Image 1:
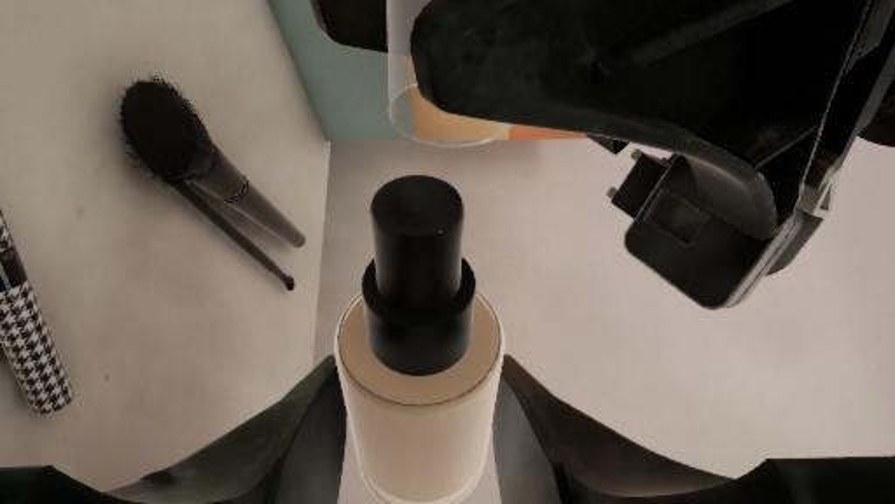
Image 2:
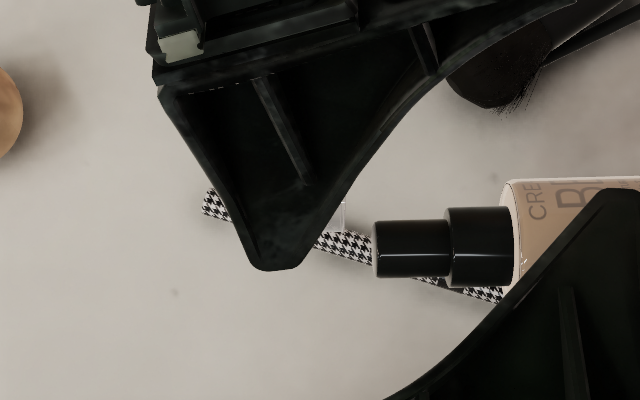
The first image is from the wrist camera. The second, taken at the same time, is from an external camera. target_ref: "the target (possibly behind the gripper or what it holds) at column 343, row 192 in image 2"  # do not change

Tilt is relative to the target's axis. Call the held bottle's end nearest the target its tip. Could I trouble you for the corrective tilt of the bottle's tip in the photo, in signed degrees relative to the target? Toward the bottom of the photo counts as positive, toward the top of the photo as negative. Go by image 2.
-2°

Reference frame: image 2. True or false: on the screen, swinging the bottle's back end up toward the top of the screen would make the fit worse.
True

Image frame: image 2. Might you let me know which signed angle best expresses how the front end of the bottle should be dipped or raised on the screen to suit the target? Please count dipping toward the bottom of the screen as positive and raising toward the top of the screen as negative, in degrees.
-2°

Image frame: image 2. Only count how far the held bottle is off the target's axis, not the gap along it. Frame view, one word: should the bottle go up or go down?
up

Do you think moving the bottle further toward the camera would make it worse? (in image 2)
No

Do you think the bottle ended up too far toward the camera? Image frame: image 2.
No

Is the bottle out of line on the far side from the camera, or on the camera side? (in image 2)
On the far side from the camera, 1.4 mm.
